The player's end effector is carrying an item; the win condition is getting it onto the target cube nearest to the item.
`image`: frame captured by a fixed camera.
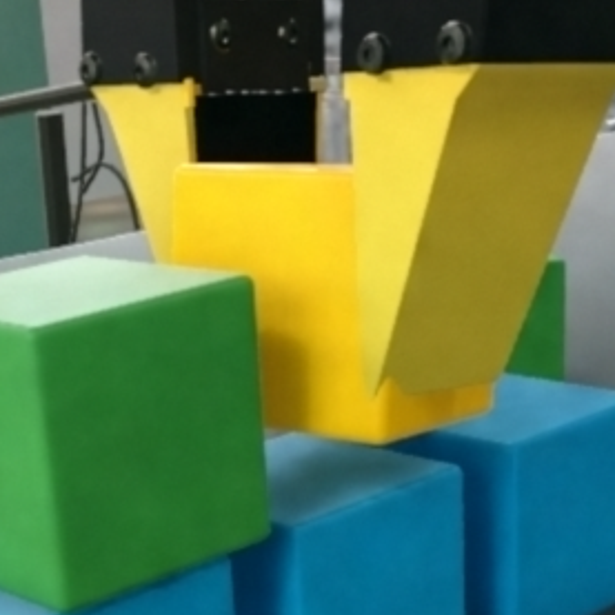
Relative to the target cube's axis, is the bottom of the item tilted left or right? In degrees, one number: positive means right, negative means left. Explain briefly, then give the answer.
Bottom at (332, 414)
20 mm back along its center line: (341, 251)
If it were straight, that would be at (325, 253)
The difference has a component of 16.3 px right
At about 8.35 px/mm, that's 16.3 / 8.35 = 2.0 mm
Its top leans asin(2.0 / 20) = 6° that way, so its bottom points left
=> -6

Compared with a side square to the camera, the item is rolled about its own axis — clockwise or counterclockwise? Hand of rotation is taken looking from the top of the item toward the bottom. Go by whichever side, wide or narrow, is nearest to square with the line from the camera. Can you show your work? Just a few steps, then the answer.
Across its bottom, its midline runs from (232, 401) to (442, 429)
Square to the camera, that would run from (213, 410) to (454, 419)
So it's rolled about 29° clockwise
=> Clockwise

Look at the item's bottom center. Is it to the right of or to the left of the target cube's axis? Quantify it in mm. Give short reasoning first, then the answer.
Bottom at (332, 414), target cube at (295, 474)
Gap along the axis ≈ 7.3 mm
Pushed straight on, it lands at (335, 470)
Its miss has a component of 39.6 px right
Scale that way ≈ 7.95 px/mm
Offset = 39.6 / 7.95 = 5.0 mm
=> 5.0 mm right

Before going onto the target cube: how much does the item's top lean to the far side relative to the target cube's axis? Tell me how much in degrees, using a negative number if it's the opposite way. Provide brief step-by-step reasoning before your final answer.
If it were straight, the item would be seen about 75° from end-on
It's seen about 81° from end-on
Its top leans 81 - 75 = 6° to the far side, so its bottom points to the near side
=> 6

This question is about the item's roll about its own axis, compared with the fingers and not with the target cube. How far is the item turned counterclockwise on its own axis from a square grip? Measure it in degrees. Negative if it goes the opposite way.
16

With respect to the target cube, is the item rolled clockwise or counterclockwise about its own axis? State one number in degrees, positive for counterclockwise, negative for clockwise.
15

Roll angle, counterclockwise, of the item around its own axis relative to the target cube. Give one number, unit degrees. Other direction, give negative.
15

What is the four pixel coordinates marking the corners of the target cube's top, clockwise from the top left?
(128, 483), (297, 428), (467, 464), (293, 529)

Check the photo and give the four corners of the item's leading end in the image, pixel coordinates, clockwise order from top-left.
(165, 416), (291, 388), (494, 413), (382, 447)

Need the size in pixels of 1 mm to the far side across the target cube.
2.3
